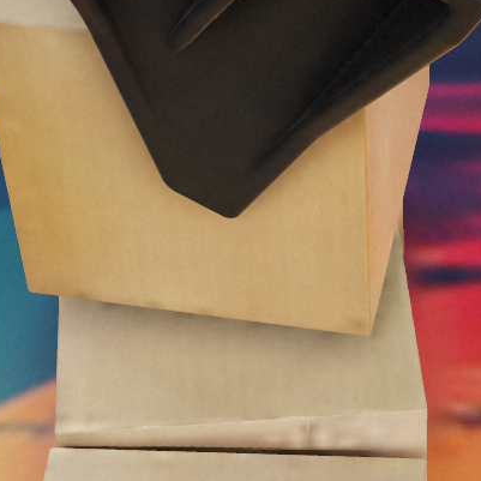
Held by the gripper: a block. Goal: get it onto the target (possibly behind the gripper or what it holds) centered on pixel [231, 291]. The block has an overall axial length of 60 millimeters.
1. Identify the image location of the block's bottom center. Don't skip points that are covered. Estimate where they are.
[235, 186]
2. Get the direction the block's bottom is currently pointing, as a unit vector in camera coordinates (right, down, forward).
[0.10, 0.67, 0.73]
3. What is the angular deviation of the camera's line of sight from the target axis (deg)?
48.1 degrees
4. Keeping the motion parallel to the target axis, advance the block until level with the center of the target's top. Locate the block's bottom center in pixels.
[238, 219]
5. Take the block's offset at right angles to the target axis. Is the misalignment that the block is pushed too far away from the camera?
Yes
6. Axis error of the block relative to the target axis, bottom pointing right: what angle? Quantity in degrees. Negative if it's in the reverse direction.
0.9
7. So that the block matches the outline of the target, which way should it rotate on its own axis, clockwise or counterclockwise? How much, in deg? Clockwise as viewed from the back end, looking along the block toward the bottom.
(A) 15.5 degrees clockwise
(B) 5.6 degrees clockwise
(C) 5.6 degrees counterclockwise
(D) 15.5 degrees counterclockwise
D
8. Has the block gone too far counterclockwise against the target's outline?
No
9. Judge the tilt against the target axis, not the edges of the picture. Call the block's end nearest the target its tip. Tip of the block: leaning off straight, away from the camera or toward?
Away
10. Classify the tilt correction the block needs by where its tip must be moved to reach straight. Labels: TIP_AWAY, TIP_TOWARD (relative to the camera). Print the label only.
TIP_TOWARD
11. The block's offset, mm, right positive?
1.9 mm
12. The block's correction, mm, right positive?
-1.9 mm
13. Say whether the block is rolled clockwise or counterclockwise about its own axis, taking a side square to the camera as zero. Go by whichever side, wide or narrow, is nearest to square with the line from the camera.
Clockwise
